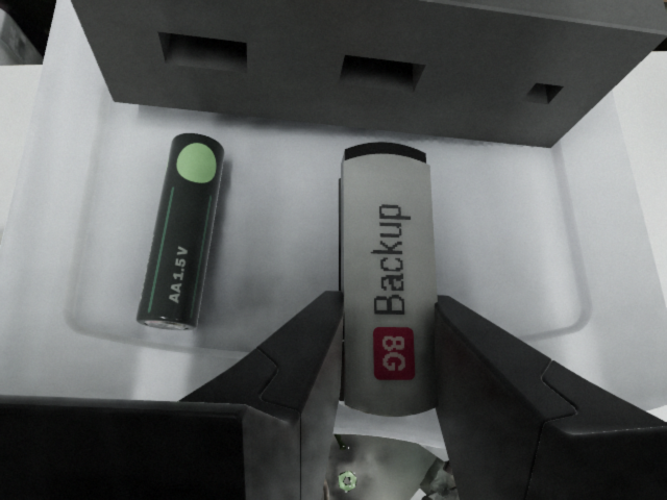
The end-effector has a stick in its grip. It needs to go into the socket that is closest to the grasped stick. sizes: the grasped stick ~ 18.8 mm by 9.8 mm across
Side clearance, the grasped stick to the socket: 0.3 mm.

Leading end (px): (382, 149)
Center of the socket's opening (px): (380, 74)
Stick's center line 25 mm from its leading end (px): (385, 256)
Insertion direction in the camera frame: [0.03, -0.94, 0.34]
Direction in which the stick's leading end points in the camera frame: [0.00, -0.96, 0.27]
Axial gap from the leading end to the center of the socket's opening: 22 mm
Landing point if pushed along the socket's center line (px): (381, 70)

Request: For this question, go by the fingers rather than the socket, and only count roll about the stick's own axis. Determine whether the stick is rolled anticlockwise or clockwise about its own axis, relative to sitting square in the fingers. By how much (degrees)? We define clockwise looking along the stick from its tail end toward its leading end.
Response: Clockwise, 6°

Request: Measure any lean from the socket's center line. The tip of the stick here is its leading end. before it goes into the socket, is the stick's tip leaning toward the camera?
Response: yes

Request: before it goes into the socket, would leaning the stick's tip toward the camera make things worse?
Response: yes

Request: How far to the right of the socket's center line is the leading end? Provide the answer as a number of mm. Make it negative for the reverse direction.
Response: 0

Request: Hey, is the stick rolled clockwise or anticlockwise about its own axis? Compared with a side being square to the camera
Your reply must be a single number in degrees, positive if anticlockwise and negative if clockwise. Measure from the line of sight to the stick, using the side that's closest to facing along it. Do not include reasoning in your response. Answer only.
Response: -12

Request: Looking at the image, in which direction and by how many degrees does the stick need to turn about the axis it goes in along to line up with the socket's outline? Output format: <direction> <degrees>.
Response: clockwise 2

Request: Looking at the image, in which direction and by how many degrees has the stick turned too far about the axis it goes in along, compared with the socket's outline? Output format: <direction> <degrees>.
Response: counterclockwise 2

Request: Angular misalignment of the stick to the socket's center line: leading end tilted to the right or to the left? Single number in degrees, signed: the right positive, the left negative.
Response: -1

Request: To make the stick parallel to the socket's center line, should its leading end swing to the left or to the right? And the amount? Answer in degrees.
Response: Right, 1°

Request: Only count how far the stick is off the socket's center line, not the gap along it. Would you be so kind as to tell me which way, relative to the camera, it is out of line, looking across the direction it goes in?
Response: Toward the camera

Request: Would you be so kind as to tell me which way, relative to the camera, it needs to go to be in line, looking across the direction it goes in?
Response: Away from the camera
